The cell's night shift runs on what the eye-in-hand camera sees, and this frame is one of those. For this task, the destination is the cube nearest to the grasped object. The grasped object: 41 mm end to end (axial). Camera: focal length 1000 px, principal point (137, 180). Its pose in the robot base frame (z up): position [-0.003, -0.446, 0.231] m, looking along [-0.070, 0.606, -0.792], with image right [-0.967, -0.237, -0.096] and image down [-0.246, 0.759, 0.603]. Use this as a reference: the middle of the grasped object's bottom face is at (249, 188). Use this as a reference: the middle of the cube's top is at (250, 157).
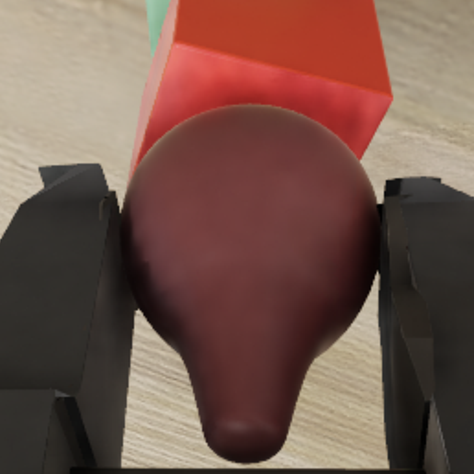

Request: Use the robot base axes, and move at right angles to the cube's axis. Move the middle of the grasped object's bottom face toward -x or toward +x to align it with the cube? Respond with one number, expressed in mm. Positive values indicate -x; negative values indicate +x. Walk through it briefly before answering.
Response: Move to the right ≈ 0.1 mm, along [-0.96, -0.29, 0.00]
Move further from the camera ≈ -0.1 mm, along [-0.29, 0.96, 0.00]
x: 0.1 × -0.96 + -0.1 × -0.29 = -0.1 mm
So: 0.1
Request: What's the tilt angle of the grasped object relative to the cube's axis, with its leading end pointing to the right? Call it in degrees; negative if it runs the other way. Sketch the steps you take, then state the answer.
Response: Leading end at (249, 188)
30 mm back along its center line: (246, 367)
If it were straight, that would be at (247, 356)
The difference has a component of 1.3 px to the left
At about 9.22 px/mm, that's 1.3 / 9.22 = 0.1 mm
Its rear end leans asin(0.1 / 30) = 0° that way
So: 0
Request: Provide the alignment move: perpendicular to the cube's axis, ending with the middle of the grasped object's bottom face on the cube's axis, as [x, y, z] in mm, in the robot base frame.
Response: [0.0, -0.2, 0.0]
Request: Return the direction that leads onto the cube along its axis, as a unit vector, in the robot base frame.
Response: [0.00, 0.00, -1.00]
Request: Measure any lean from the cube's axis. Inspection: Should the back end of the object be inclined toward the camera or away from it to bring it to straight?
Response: The back end should be inclined 3° toward the camera.
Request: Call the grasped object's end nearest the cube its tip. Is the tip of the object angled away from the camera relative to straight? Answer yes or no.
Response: no
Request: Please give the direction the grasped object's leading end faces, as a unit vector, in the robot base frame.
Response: [0.01, -0.06, -1.00]
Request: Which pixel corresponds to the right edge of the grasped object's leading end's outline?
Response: (362, 190)
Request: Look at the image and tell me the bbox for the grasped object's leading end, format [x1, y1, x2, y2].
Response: [139, 98, 362, 266]
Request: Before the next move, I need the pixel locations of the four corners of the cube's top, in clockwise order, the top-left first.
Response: (172, 38), (396, 97), (317, 260), (120, 210)
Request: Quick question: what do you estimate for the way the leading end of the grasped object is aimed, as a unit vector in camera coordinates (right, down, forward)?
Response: [0.10, -0.65, 0.76]
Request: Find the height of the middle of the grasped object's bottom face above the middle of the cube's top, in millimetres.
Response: 6.8 mm
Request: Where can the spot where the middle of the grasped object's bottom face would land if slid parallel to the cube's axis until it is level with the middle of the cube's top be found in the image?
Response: (249, 158)
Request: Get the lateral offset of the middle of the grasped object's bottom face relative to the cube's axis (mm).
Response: 0.2 mm
